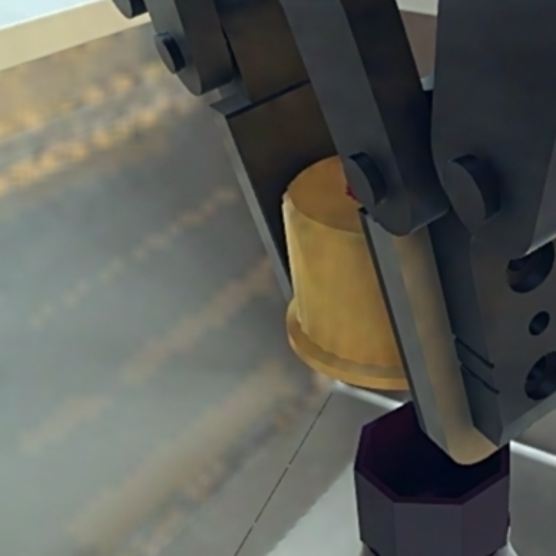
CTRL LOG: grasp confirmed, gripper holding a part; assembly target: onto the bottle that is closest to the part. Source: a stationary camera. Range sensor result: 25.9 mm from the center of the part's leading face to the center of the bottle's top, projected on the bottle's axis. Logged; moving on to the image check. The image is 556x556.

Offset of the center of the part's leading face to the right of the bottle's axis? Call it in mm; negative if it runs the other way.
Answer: -3.3

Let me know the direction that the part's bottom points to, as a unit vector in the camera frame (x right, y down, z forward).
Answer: [-0.01, 0.82, 0.57]

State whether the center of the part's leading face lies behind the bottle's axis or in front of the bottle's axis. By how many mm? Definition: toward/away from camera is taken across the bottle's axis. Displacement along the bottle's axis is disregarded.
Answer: 1.7 mm in front

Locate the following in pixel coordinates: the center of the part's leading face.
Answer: (407, 319)

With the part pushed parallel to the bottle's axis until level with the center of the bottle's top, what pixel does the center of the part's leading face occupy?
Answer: (412, 456)

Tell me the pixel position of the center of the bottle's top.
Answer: (433, 449)
